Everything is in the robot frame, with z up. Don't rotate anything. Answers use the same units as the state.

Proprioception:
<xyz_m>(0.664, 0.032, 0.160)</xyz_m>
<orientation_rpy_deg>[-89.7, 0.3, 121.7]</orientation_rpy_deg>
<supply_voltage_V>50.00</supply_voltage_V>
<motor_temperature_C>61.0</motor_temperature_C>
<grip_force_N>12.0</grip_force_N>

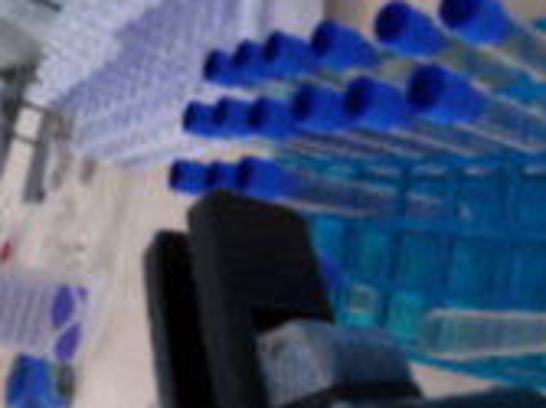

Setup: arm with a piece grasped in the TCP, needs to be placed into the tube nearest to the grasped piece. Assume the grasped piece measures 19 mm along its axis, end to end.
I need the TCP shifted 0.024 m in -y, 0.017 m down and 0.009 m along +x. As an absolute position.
(0.673, 0.008, 0.143)

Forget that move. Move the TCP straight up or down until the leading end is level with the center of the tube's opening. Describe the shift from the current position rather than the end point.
(0.000, 0.000, -0.035)
